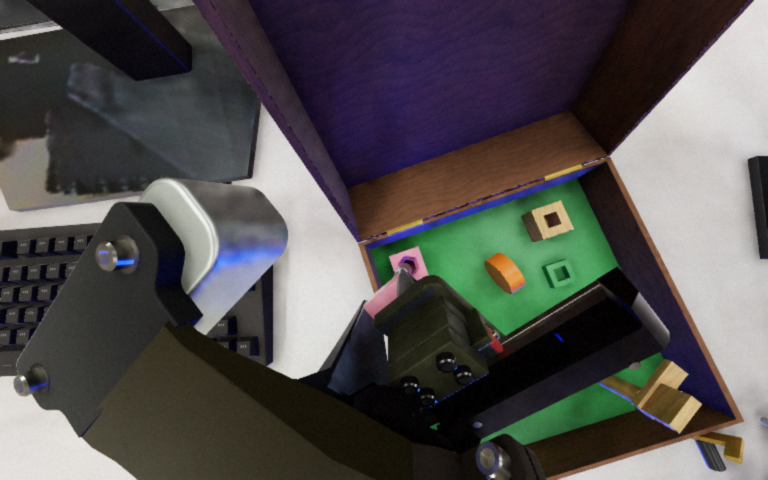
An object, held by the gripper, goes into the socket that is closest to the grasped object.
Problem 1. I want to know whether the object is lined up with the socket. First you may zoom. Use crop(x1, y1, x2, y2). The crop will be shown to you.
crop(350, 220, 450, 320)
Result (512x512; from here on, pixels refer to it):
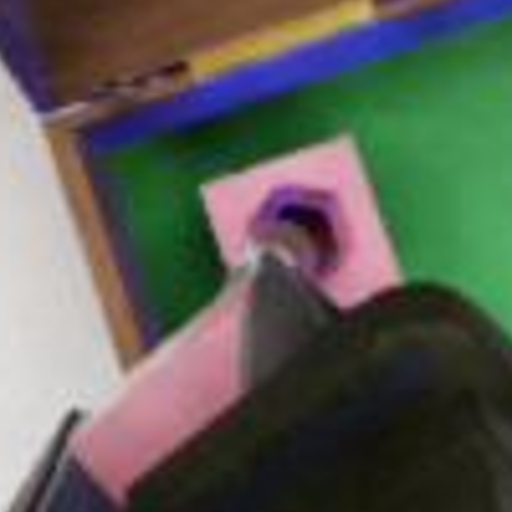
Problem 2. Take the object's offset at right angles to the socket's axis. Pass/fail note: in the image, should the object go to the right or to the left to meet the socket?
To the right
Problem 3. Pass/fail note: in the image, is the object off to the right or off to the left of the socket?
Off to the left
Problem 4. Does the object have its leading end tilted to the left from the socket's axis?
no
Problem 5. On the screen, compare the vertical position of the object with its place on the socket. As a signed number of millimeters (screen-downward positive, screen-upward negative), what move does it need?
-2.8 mm
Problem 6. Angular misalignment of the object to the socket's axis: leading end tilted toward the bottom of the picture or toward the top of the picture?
up
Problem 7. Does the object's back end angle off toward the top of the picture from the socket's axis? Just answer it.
no
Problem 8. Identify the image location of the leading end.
(280, 253)
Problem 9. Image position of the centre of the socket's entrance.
(300, 236)
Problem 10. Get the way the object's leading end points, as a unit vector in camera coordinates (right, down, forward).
[0.26, -0.20, 0.95]
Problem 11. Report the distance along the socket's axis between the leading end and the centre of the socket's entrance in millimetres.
Can't tell exactly when looking along the axis: about 0 to 20 mm. A side view would settle it.
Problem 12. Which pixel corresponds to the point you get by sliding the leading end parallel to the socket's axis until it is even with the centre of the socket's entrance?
(280, 253)
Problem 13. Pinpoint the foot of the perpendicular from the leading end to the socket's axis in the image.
(301, 235)
